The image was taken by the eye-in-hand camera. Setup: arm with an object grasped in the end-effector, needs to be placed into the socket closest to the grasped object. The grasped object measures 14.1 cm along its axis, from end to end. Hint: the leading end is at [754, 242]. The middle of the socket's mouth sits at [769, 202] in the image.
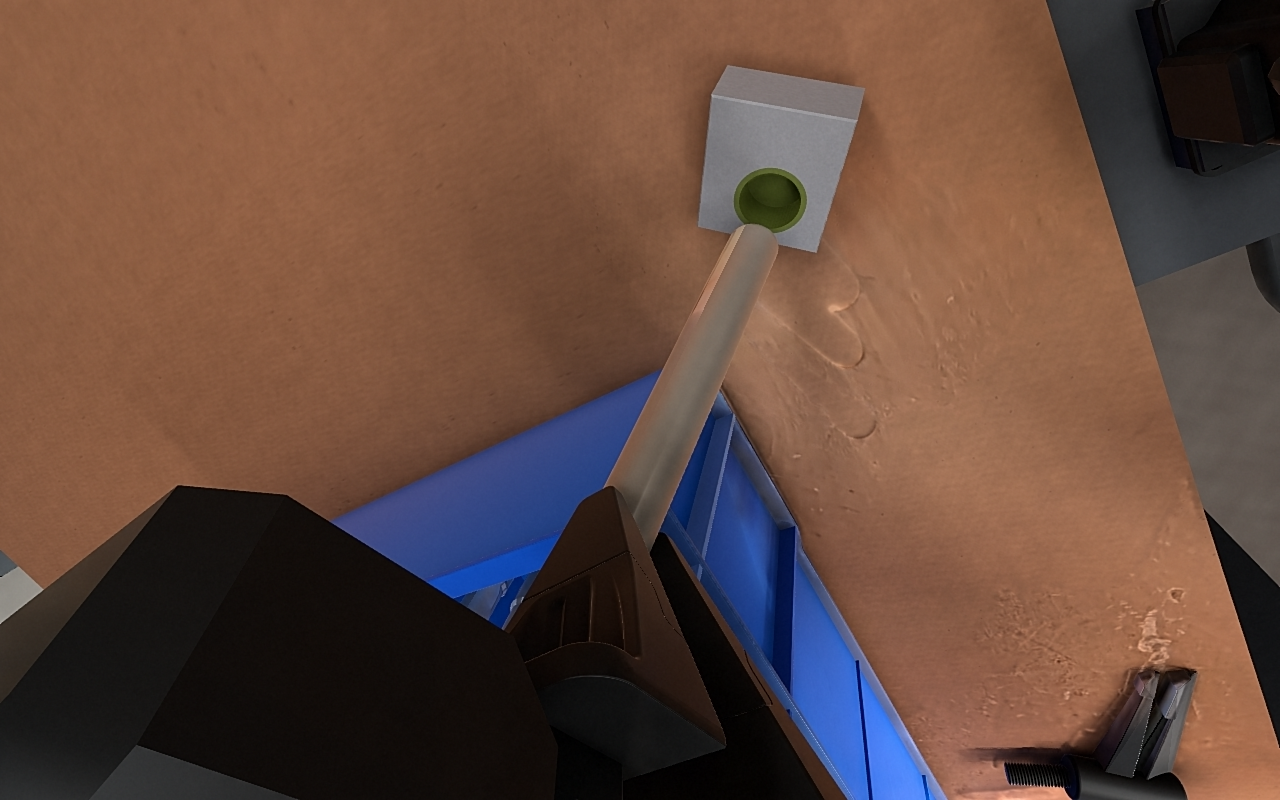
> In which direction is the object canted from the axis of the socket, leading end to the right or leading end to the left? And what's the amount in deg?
Right, 4°
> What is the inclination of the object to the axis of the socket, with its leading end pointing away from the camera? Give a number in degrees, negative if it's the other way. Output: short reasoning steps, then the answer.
If it were straight, the object would be seen about 37° from end-on
It's seen about 42° from end-on
Its back end leans 42 - 37 = 5° further from the camera, so its leading end points nearer to the camera
Final answer: -5
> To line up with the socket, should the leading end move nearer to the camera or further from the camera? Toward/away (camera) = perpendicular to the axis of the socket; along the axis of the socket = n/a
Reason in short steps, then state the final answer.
Leading end at [754, 242], socket at [769, 202]
Gap along the axis ≈ 23.4 mm
Pushed straight in, it lands at [767, 205]
Its miss has a component of 4.1 px further from the camera
Scale that way ≈ 2.32 px/mm
Offset = 4.1 / 2.32 = 1.8 mm
Final answer: Nearer
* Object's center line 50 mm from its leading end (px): [708, 341]
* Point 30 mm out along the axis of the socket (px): [752, 249]
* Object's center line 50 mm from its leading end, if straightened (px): [721, 337]
